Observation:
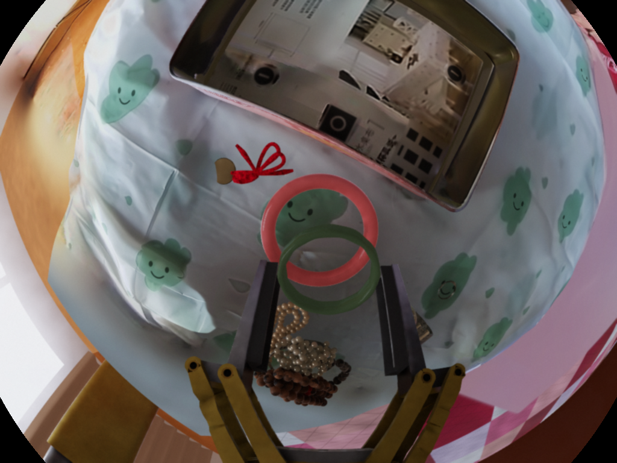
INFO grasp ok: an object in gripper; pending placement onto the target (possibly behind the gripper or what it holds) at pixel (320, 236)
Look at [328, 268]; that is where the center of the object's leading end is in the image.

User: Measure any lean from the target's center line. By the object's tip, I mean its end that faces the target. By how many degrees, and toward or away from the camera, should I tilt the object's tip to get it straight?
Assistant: 7 degrees, away from the camera.
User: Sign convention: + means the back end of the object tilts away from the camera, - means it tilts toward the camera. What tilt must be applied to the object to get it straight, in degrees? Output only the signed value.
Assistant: -7
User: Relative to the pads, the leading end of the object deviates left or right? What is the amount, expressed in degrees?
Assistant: 1 degree left
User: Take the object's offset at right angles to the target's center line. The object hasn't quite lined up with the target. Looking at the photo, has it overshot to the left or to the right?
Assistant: It has overshot to the right.
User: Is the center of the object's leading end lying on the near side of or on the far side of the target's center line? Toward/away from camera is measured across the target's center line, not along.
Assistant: far side
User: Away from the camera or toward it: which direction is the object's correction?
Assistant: Toward the camera.
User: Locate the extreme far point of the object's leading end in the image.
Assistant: [334, 304]
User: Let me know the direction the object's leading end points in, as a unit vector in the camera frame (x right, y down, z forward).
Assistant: [0.04, -0.42, 0.91]
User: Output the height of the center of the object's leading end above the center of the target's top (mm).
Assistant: 7
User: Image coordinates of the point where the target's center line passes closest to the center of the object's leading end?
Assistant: [320, 239]
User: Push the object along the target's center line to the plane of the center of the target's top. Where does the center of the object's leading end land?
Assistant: [328, 263]
